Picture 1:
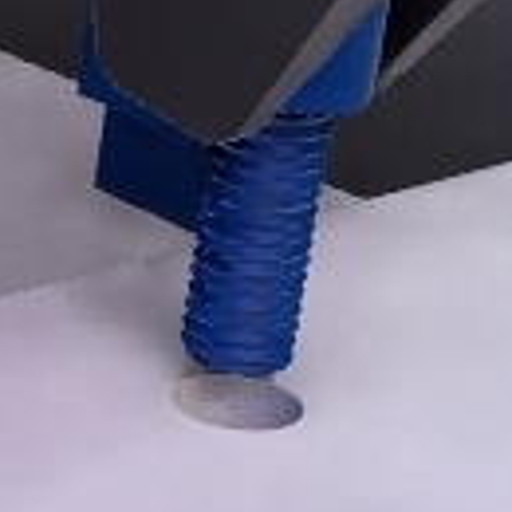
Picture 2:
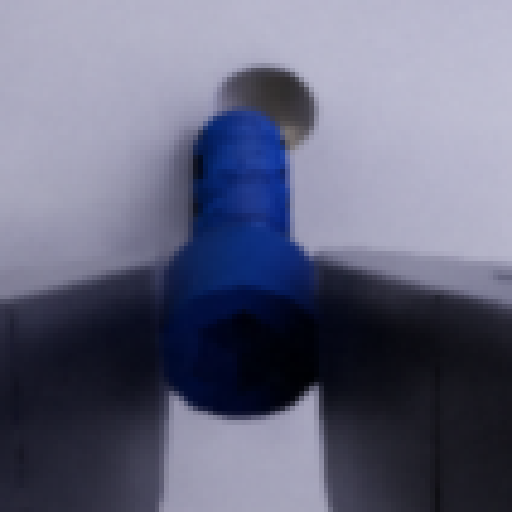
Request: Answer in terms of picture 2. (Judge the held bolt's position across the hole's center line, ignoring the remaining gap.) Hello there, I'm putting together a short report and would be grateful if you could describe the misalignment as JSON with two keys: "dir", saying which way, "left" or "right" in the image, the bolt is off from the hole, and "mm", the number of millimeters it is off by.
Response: {"dir": "left", "mm": 2}
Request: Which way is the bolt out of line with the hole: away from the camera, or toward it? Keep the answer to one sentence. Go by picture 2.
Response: It is out of line away from the camera.
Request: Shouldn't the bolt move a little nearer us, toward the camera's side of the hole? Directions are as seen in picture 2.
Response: Yes
